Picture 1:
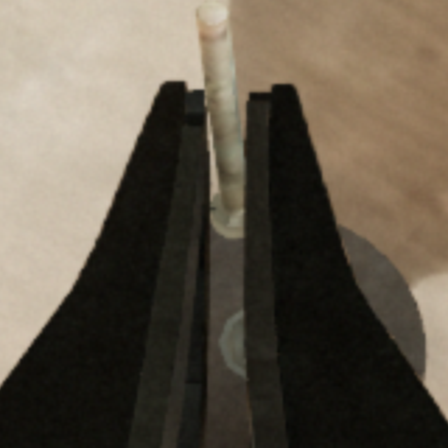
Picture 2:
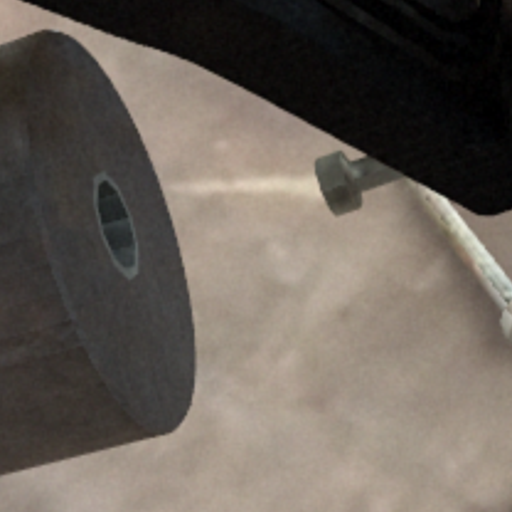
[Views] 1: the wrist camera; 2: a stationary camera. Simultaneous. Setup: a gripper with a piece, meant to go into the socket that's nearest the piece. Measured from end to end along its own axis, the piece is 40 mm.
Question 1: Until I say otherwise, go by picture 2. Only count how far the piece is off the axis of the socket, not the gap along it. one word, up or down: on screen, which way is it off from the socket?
down
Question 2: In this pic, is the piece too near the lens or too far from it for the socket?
Too far
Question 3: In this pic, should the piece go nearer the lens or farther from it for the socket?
Nearer
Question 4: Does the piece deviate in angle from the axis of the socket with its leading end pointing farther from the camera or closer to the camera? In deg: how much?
0.5° farther
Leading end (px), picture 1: [236, 218]
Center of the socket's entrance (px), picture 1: [264, 342]
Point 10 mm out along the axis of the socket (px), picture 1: [261, 303]
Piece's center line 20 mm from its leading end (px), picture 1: [225, 125]
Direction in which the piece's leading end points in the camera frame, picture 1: [0.03, 0.67, 0.74]
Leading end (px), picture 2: [325, 187]
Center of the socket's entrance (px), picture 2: [116, 225]
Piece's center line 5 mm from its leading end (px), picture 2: [371, 172]
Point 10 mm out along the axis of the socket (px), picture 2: [205, 198]
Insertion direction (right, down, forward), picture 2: [-0.88, 0.31, 0.37]
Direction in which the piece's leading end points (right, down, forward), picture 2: [-0.86, 0.35, 0.37]
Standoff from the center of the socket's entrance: 21.0 mm
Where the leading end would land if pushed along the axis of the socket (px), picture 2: [139, 243]
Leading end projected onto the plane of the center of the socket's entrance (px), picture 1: [243, 304]
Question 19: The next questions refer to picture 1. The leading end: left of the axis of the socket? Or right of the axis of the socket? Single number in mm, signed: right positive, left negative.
-2.5
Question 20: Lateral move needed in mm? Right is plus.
2.5 mm
